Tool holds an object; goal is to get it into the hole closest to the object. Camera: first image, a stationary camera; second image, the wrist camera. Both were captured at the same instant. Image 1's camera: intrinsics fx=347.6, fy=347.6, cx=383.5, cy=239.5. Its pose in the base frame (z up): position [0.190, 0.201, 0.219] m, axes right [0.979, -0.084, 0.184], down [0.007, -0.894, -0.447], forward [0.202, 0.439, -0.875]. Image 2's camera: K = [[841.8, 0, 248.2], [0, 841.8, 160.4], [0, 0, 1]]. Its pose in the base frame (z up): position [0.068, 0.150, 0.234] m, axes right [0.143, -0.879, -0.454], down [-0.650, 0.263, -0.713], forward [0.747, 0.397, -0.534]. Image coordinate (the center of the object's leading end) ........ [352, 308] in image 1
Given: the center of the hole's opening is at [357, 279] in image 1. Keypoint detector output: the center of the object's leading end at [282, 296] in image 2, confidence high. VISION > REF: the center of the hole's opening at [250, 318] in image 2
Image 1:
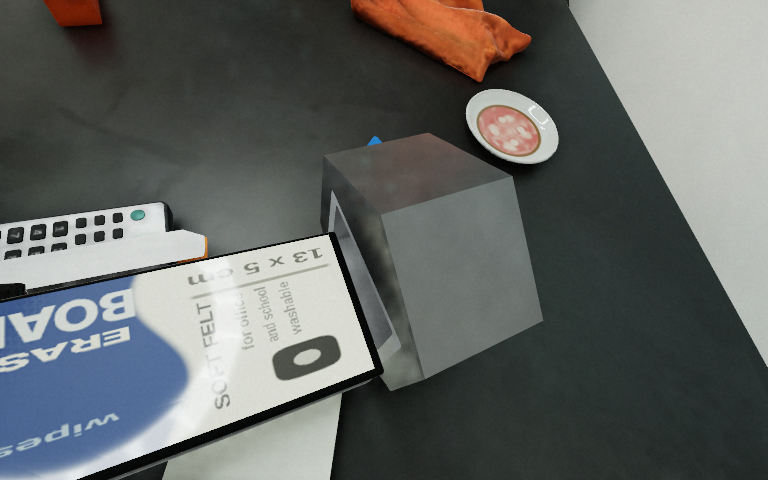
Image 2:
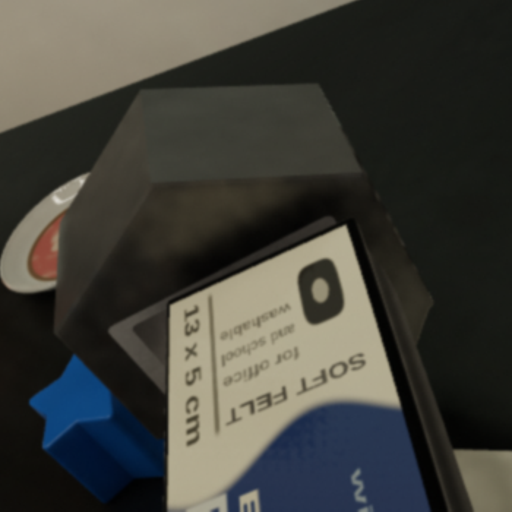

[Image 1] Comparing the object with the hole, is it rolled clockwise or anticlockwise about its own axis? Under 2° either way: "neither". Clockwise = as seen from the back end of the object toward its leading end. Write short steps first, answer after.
Across its leading end, its midline runs from [331, 246] to [375, 378]
Matched to the hole, that would run from [331, 247] to [376, 378]
So it's rolled about 1° clockwise
Final answer: neither
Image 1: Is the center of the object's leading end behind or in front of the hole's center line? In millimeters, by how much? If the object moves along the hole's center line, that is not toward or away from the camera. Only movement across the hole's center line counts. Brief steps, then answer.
Image 1: leading end at [352, 308], hole at [357, 279]
Image 2: leading end at [282, 296], hole at [250, 318]
Let g be the gap along the axis, d the offset away from image 1's camera, and s the offset downward in image 1
s ≈ 9.7 mm
In image 1 it looks 5.3 mm out along the axis: 0.97 g + 0.23 d - 0.01 s = 5.3
In image 2 it looks -3.5 mm out along the axis: 0.69 g + 0.72 d - 0.04 s = -3.5
Solving: g = 8.5 mm, d = -12.5 mm
Final answer: 12.5 mm in front
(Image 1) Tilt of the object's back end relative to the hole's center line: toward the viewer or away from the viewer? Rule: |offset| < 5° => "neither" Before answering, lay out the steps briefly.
If it were straight, the object would be seen about 79° from end-on
It's seen about 76° from end-on
Its back end leans 79 - 76 = 3° toward the viewer, so its leading end points away from the viewer
Final answer: neither
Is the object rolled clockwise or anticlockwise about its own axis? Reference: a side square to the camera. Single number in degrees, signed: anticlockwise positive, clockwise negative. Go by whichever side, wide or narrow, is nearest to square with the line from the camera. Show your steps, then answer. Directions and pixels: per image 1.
Across its leading end, its midline runs from [331, 246] to [375, 378]
Square to the camera, that would run from [333, 241] to [371, 378]
So it's rolled about 13° anticlockwise
Final answer: 13
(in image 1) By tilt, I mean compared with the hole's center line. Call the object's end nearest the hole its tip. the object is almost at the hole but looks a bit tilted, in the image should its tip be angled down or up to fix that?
its tip should be angled up.
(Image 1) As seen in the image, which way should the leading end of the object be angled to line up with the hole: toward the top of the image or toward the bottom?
top
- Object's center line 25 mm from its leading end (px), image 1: [283, 328]
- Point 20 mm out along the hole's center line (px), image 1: [310, 295]
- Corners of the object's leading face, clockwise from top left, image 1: [336, 229], [386, 373], [367, 382], [327, 261]
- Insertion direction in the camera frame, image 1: [0.90, -0.29, 0.34]
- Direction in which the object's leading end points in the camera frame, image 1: [0.91, -0.21, 0.37]
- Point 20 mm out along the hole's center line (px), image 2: [263, 374]
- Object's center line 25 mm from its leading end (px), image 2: [295, 368]
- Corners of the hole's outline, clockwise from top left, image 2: [130, 327], [317, 231], [366, 310], [191, 397]
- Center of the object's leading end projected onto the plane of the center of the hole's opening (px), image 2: [276, 275]
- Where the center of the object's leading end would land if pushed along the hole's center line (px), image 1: [373, 299]
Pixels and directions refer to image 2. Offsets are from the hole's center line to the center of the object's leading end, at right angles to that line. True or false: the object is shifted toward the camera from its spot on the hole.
True
